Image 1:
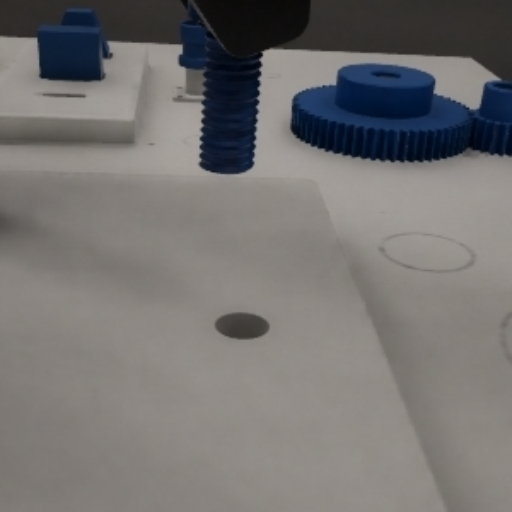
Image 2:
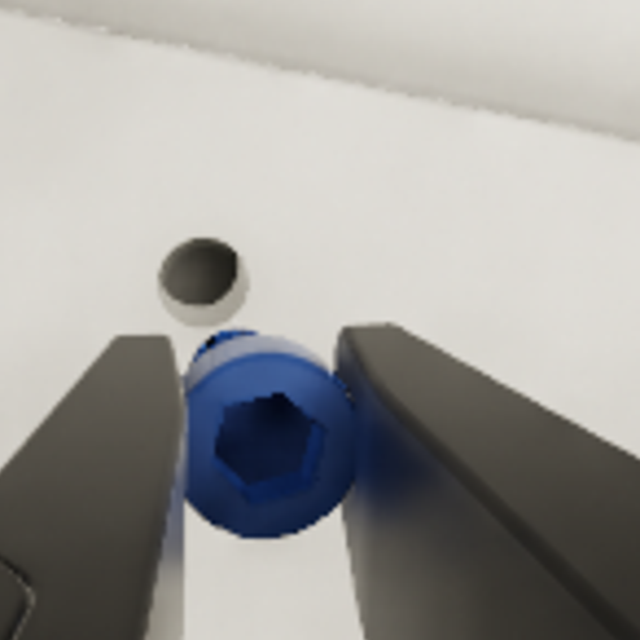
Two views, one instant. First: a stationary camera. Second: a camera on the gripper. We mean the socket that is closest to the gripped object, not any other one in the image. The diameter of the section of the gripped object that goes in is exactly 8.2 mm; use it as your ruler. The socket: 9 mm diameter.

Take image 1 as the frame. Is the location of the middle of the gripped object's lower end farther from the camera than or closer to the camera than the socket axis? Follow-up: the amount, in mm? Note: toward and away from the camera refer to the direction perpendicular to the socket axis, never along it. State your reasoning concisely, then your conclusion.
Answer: Leading end at (226, 165), socket at (242, 324)
Gap along the axis ≈ 28.2 mm
Pushed straight in, it lands at (220, 331)
Its miss has a component of 7.9 px closer to the camera
Scale that way ≈ 2.94 px/mm
Offset = 7.9 / 2.94 = 2.7 mm
Answer: 2.7 mm closer

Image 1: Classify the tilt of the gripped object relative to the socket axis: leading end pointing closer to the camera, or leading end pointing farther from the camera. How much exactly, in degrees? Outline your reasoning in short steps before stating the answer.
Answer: Leading end at (226, 165)
10 mm back along its center line: (230, 97)
If it were straight, that would be at (228, 97)
The difference has a component of 0.1 px closer to the camera
At about 1.76 px/mm, that's 0.1 / 1.76 = 0.1 mm
Its tail end leans asin(0.1 / 10) = 1° that way, so its leading end points farther from the camera
Answer: 1° farther

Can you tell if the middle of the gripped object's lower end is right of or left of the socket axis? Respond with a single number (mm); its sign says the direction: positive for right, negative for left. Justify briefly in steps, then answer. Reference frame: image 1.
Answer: Leading end at (226, 165), socket at (242, 324)
Gap along the axis ≈ 28.2 mm
Pushed straight in, it lands at (220, 331)
Its miss has a component of 21.2 px left
Scale that way ≈ 6.03 px/mm
Offset = 21.2 / 6.03 = 3.5 mm
Answer: -3.5
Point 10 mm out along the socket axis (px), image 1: (244, 270)
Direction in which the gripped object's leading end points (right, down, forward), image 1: [-0.09, 0.86, 0.50]
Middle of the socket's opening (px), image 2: (203, 282)
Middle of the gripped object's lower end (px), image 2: (235, 375)
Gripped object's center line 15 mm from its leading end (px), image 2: (250, 408)
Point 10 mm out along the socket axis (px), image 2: (207, 296)
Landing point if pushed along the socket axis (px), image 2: (218, 323)

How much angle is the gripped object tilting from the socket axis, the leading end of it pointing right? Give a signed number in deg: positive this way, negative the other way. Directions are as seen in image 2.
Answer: -1
